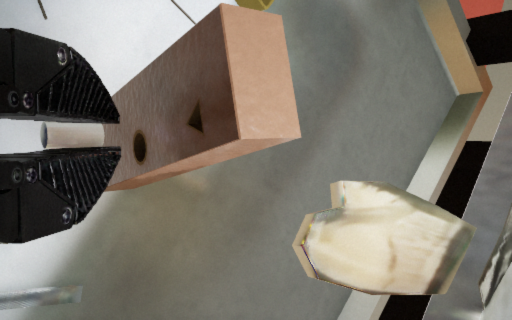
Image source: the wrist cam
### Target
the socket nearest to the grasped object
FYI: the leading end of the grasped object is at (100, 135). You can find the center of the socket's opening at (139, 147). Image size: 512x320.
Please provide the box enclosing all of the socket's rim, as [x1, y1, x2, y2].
[133, 132, 145, 161]
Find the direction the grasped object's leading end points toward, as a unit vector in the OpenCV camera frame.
[0.77, -0.04, 0.64]
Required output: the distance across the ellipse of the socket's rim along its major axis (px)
29 px
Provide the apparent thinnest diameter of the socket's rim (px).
12 px
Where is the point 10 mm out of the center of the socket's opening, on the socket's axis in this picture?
(119, 148)
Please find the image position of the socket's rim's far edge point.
(133, 147)
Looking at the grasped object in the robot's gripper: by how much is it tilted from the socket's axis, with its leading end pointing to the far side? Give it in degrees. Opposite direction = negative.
+1
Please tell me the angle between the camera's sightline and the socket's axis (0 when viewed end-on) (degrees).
67°
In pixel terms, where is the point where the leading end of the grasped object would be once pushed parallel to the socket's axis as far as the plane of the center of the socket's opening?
(137, 134)
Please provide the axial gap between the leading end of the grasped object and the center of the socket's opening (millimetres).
18.3 mm
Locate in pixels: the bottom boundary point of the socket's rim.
(140, 162)
